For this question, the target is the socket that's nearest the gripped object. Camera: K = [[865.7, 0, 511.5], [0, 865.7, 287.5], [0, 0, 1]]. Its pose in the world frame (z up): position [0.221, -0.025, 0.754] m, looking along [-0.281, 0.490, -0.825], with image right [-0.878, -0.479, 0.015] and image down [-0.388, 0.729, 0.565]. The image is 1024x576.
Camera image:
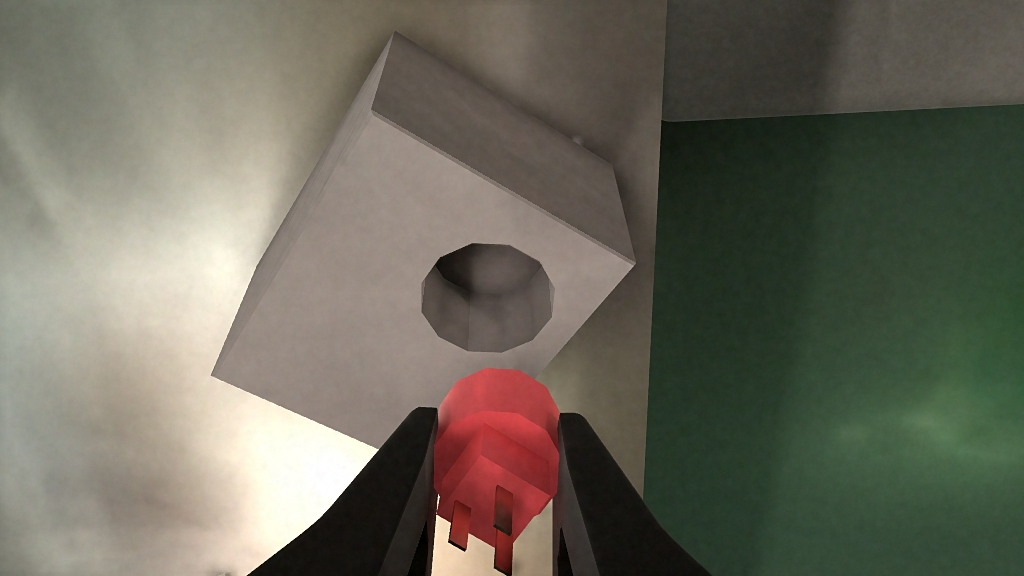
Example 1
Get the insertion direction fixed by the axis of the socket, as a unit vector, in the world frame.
[0.00, 0.00, -1.00]

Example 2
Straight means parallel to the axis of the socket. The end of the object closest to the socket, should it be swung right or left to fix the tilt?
It should be swung left.

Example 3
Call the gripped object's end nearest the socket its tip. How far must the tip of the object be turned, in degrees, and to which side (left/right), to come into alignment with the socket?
2 degrees, left

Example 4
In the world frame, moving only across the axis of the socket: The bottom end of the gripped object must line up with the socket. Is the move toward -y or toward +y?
-y

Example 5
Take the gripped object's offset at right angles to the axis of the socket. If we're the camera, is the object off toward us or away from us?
away from us

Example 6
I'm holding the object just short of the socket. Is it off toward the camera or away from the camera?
It's off away from the camera.

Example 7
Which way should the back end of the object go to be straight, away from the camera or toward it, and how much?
Away from the camera, 15 degrees.
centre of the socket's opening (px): (487, 300)
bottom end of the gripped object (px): (499, 420)
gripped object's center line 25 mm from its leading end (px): (491, 522)
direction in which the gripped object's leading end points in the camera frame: [0.02, -0.33, 0.95]
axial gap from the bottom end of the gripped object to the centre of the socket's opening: 0.0233 m
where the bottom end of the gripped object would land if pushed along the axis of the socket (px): (499, 322)
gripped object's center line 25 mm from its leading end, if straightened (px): (500, 565)
